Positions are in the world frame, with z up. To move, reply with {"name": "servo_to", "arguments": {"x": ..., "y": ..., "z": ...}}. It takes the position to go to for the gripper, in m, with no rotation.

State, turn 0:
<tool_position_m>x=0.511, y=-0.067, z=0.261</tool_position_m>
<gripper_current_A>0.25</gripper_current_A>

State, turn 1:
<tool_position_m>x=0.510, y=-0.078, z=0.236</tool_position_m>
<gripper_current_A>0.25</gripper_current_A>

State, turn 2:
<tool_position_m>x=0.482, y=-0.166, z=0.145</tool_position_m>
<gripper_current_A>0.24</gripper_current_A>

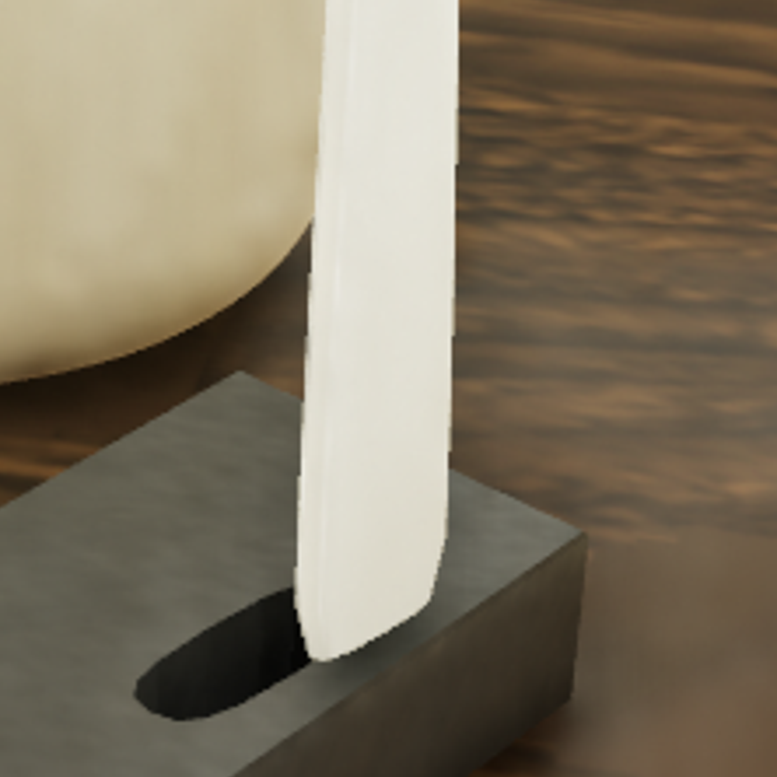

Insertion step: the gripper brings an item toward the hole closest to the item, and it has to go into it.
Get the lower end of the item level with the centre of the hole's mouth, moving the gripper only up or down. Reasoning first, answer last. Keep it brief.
Now at x=0.482, y=-0.166, z=0.145
Move by x=0.000, y=0.000, z=-0.002
x: 0.482 + 0.000 = 0.482
y: -0.166 + 0.000 = -0.166
z: 0.145 - 0.002 = 0.143
Final answer: {"name": "servo_to", "arguments": {"x": 0.482, "y": -0.166, "z": 0.143}}

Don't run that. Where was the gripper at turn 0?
x=0.511, y=-0.067, z=0.261
